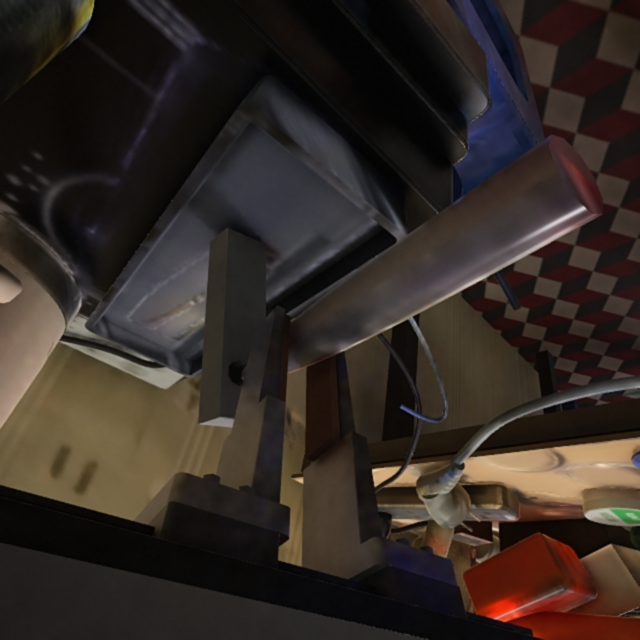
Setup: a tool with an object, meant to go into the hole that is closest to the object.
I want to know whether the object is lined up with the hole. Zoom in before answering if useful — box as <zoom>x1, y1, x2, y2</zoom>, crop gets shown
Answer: <zoom>190, 330, 290, 430</zoom>
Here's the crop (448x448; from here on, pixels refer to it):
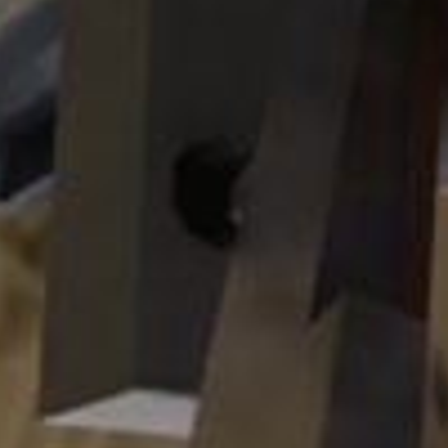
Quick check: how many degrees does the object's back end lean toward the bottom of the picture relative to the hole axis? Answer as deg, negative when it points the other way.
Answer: -5
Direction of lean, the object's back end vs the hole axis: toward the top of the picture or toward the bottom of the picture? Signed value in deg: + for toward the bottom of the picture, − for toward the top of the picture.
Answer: -5
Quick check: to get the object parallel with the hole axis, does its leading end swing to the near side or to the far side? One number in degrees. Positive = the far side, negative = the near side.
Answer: -9
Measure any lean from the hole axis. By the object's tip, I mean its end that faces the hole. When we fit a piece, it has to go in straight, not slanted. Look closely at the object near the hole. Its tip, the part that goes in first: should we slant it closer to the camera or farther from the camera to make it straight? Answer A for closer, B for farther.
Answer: A
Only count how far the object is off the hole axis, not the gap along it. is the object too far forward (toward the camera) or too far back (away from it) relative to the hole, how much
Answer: too far forward, 0.9 mm
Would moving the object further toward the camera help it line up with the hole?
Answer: No
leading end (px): (265, 205)
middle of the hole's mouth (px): (221, 190)
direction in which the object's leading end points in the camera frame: [-0.55, 0.36, 0.75]
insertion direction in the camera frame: [-0.69, 0.32, 0.65]
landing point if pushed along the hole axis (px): (226, 221)
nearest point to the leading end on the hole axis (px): (260, 174)
